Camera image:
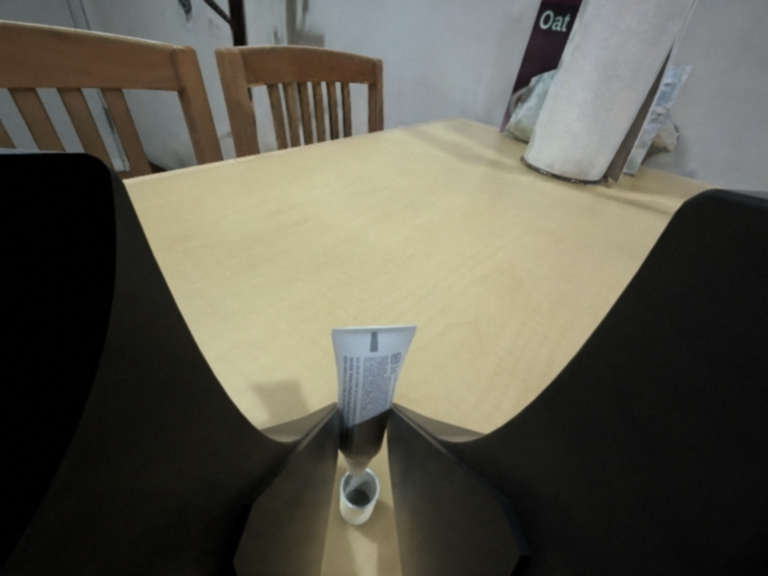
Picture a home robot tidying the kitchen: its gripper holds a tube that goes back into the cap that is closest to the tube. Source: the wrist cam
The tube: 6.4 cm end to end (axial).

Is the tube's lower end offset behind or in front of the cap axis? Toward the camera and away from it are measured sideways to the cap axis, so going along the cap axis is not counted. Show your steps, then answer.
Lower end at [356, 469], cap at [360, 487]
Gap along the axis ≈ 9.0 mm
Pushed straight in, it lands at [354, 479]
Its miss has a component of 6.0 px away from the viewer
Scale that way ≈ 2.81 px/mm
Offset = 6.0 / 2.81 = 2.1 mm
Answer: behind

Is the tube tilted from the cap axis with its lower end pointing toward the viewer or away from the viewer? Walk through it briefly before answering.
If it were straight, the tube would be seen about 23° from end-on
It's seen about 34° from end-on
Its top leans 34 - 23 = 11° away from the viewer, so its lower end points toward the viewer
Answer: toward

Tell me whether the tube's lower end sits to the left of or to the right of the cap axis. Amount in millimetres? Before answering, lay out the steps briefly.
Lower end at [356, 469], cap at [360, 487]
Gap along the axis ≈ 9.0 mm
Pushed straight in, it lands at [354, 479]
Its miss has a component of 6.7 px to the left
Scale that way ≈ 2.6 px/mm
Offset = 6.7 / 2.6 = 2.6 mm
Answer: left, 2.6 mm
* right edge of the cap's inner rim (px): [376, 490]
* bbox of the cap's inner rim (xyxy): [343, 469, 376, 506]
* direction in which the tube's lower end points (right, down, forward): [-0.12, 0.88, 0.46]
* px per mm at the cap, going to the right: 2.6
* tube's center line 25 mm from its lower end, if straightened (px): [362, 434]
